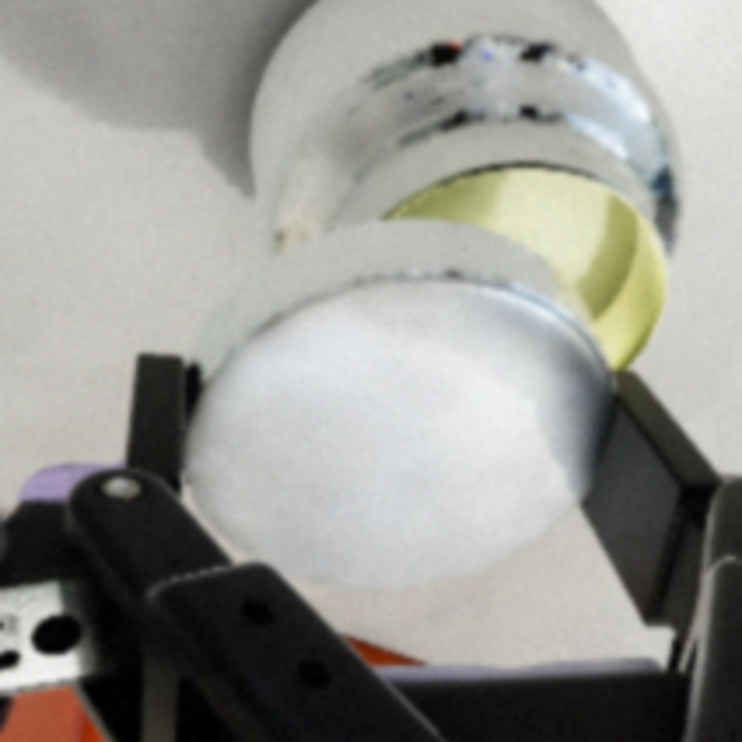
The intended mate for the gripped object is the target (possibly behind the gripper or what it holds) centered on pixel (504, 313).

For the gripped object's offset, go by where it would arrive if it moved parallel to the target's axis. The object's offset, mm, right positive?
-20.0 mm

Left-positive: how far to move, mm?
-20.0 mm

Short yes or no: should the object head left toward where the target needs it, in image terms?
No
